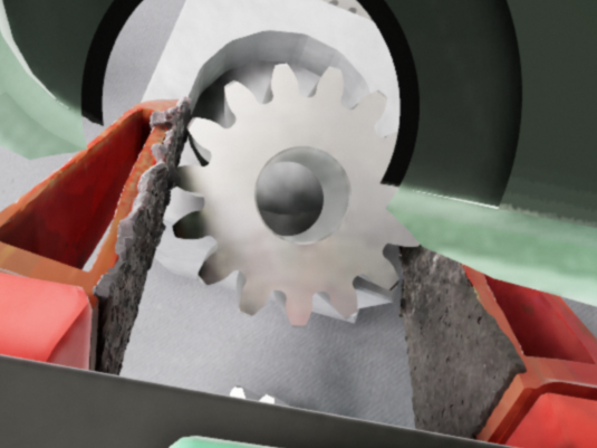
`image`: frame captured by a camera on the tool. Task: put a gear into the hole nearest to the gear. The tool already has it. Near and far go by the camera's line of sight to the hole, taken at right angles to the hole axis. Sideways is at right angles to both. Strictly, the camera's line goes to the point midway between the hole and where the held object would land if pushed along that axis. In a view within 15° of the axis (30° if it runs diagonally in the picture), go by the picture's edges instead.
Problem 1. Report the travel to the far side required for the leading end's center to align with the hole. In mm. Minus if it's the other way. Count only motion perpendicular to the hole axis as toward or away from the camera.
19
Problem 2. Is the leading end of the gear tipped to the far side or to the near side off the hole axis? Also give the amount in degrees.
12° to the far side
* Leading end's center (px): (286, 198)
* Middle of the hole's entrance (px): (284, 119)
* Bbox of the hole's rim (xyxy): [186, 31, 378, 214]
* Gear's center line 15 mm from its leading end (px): (295, 196)
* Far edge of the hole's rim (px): (324, 42)
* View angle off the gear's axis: 6°
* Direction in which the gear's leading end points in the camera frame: [-0.12, 0.00, 0.99]
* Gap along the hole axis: 8 mm
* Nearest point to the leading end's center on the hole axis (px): (290, 105)
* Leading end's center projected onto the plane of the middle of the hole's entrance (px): (281, 207)
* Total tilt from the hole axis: 13°
